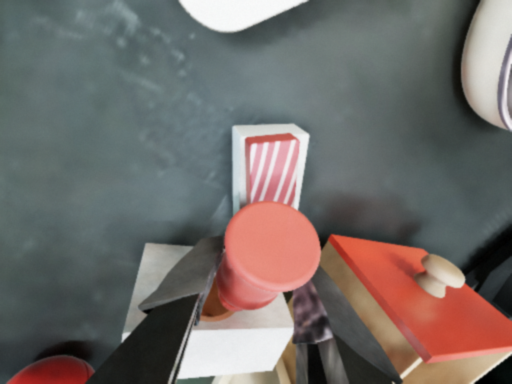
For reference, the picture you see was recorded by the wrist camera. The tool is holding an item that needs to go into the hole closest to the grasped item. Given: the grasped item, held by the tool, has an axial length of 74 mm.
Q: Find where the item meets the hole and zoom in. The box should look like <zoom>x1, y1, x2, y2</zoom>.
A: <zoom>110, 110, 360, 360</zoom>
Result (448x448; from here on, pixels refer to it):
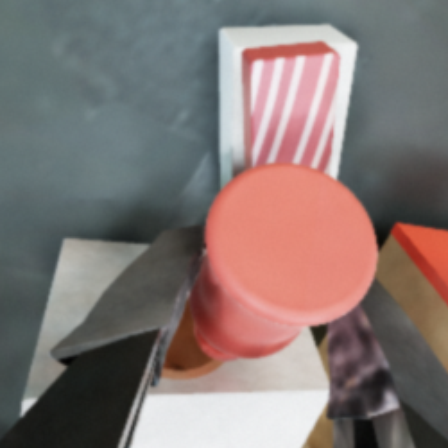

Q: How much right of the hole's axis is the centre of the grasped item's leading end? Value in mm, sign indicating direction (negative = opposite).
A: 13.9

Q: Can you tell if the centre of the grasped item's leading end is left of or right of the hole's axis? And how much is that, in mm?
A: 13.9 mm right

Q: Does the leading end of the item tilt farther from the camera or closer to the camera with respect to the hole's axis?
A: farther

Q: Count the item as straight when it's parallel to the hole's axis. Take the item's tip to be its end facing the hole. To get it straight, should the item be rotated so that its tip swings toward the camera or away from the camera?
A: Toward the camera

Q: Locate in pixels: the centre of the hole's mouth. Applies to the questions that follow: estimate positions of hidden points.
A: (179, 327)

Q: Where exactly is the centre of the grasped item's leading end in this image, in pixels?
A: (226, 326)

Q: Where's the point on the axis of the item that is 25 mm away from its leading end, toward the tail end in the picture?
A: (242, 304)

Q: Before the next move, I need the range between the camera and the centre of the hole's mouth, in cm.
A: 15.1 cm

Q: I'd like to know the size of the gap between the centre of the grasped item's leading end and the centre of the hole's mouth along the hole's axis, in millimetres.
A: 5.8

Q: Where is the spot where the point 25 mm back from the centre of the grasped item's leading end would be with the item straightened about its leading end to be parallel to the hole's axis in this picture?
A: (248, 266)

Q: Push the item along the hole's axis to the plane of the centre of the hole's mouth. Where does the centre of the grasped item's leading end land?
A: (221, 338)
